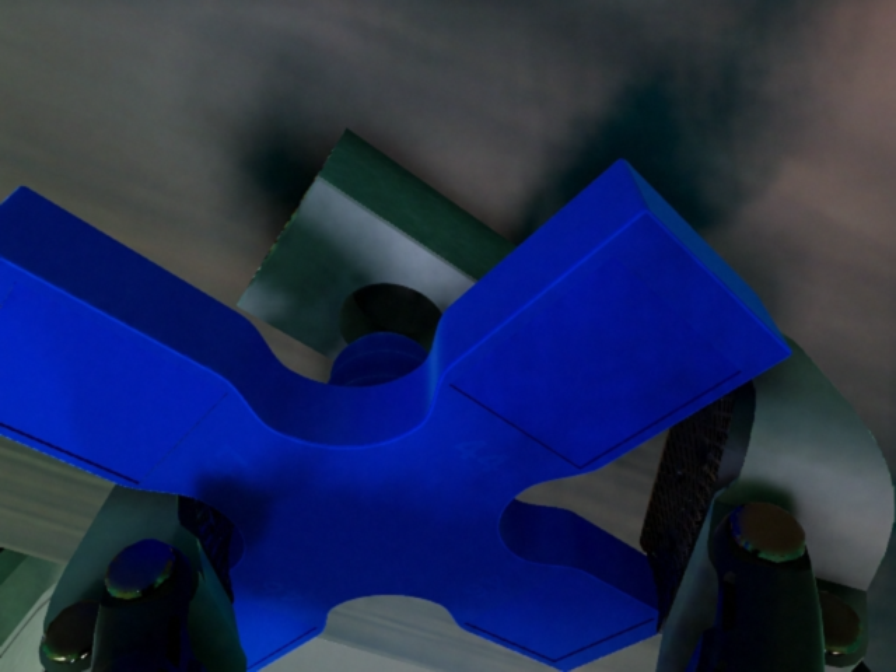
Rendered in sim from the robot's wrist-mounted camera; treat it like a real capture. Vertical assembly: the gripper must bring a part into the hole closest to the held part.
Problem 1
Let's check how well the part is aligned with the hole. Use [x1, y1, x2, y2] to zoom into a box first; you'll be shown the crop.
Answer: [190, 240, 530, 580]
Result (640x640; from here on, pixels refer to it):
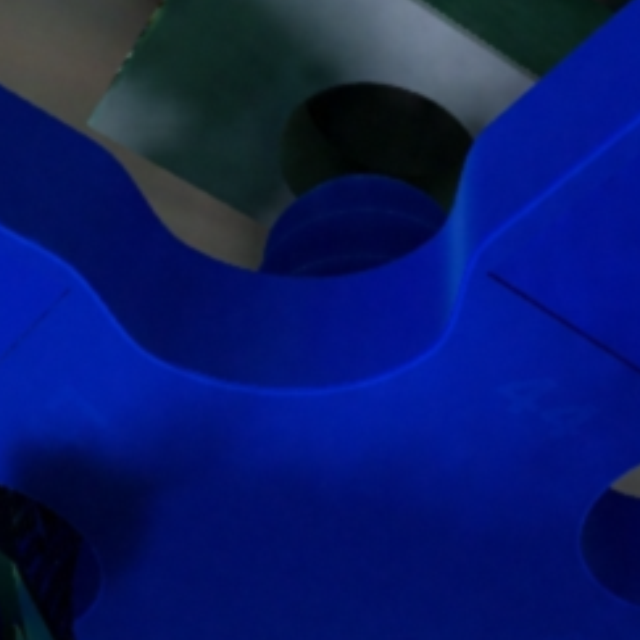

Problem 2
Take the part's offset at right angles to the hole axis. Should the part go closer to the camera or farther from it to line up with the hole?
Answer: Closer

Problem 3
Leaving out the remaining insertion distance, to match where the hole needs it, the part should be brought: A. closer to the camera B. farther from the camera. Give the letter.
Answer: A

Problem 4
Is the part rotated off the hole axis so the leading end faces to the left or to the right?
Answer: left

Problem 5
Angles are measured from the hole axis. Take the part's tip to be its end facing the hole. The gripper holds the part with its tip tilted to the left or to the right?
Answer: The tip is tilted to the left.

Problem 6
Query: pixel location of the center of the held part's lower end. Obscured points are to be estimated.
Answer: (370, 228)

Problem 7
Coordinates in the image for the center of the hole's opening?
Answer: (380, 167)

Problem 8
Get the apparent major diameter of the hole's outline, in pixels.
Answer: 208 px

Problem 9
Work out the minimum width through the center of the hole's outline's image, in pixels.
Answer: 154 px

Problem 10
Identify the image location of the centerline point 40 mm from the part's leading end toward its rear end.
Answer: (340, 547)

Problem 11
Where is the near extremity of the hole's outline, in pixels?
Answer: (402, 87)

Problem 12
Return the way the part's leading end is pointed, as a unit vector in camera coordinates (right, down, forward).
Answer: [-0.01, -0.65, 0.76]

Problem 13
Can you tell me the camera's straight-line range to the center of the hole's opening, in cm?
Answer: 13.4 cm

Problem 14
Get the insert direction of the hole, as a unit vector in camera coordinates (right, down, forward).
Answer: [0.12, -0.64, 0.76]

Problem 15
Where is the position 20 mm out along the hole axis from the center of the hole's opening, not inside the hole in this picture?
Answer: (342, 297)

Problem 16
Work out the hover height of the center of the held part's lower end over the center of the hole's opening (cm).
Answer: 0.44 cm

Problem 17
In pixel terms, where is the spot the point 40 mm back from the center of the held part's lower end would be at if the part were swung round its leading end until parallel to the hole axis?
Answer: (283, 543)

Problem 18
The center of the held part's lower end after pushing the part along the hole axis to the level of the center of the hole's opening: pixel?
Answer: (378, 202)

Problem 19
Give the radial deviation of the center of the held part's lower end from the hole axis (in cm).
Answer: 0.52 cm
